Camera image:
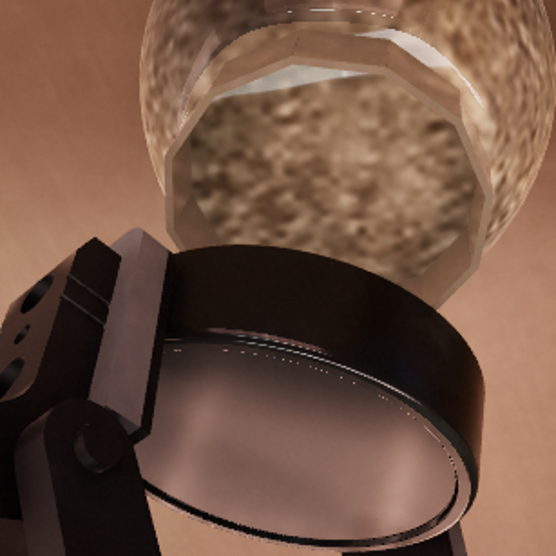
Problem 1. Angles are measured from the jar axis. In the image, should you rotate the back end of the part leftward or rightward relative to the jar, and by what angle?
Rightward, 3°

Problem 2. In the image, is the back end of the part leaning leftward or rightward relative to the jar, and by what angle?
Leftward, 3°

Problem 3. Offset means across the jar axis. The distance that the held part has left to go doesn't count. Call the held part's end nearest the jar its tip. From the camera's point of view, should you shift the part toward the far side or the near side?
The near side

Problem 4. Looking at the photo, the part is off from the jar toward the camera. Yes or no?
No

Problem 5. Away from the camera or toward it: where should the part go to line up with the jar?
Toward it

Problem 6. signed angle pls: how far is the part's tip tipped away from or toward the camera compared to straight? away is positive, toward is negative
-15°

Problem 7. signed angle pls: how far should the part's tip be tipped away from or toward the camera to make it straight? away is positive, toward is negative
+15°
